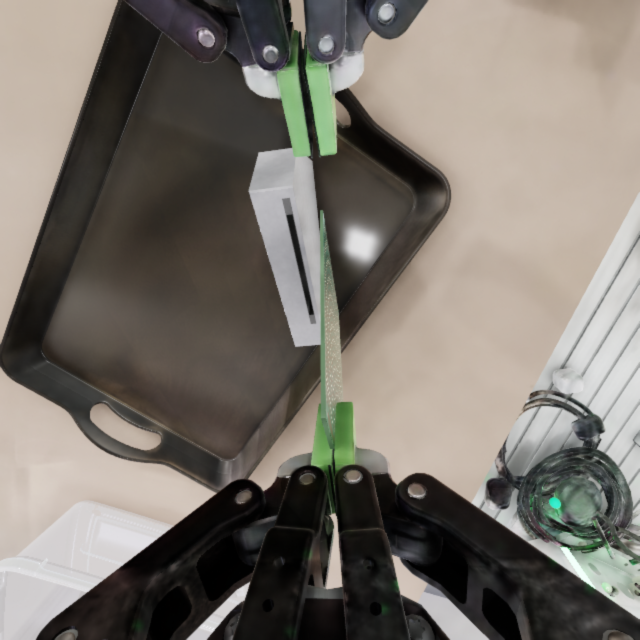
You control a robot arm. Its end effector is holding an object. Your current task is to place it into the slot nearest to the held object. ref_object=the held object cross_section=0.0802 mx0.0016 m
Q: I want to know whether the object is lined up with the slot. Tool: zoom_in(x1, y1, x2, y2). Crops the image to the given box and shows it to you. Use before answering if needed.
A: zoom_in(170, 160, 520, 510)
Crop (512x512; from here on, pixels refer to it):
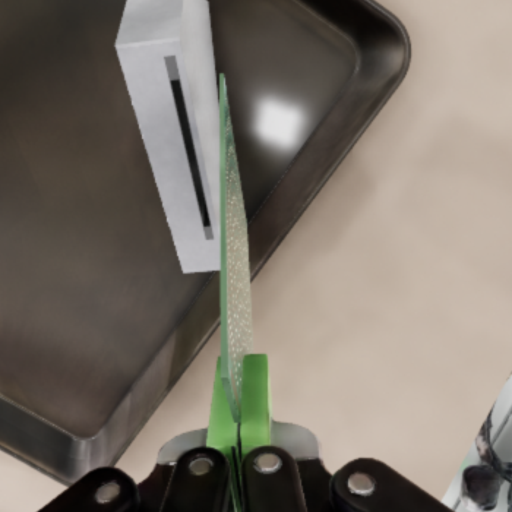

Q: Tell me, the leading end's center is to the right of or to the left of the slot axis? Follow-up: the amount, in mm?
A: 17.8 mm right

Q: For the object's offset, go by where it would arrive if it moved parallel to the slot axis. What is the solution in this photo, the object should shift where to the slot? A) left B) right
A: A

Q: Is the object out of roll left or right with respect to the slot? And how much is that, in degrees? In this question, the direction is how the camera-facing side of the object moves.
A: 1 degree left

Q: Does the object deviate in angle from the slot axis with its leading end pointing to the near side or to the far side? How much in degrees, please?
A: 1 degree to the far side

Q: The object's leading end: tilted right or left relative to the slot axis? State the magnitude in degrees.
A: 0 degrees

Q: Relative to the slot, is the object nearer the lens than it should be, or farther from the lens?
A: Nearer

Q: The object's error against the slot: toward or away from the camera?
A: Toward

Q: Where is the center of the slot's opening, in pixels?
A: [193, 162]

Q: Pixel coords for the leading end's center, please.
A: [234, 159]

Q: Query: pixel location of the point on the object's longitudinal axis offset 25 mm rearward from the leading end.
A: [236, 200]

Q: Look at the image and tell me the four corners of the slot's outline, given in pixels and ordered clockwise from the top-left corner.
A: [170, 80], [179, 79], [210, 226], [203, 226]

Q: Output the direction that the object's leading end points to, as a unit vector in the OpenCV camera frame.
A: [0.00, -0.73, 0.68]

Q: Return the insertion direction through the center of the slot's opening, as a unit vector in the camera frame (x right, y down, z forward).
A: [0.00, -0.74, 0.67]

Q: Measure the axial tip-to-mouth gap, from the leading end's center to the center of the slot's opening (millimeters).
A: 5.2

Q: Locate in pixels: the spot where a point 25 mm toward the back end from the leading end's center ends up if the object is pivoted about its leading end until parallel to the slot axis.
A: [236, 200]

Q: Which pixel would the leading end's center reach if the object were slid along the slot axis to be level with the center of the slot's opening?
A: [234, 151]

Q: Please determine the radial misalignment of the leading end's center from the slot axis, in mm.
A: 19.1
